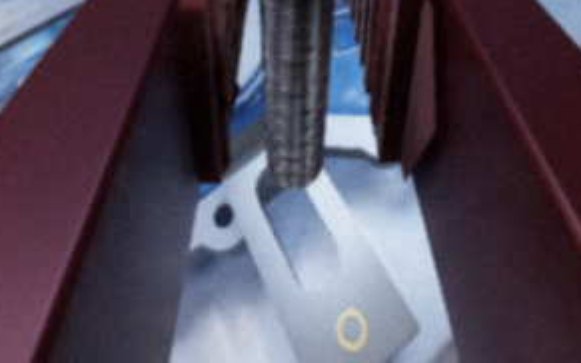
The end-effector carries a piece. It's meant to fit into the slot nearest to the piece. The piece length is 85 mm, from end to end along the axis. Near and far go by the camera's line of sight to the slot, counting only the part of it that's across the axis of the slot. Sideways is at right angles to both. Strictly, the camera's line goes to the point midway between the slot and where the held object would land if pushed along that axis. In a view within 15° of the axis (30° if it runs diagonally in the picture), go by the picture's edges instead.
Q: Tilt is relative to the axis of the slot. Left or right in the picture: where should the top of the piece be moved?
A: Left
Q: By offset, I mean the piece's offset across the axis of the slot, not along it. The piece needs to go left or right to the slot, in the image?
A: Left
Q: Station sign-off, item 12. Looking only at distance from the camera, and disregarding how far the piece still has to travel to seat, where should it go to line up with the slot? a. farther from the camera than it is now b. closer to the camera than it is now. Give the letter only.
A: a
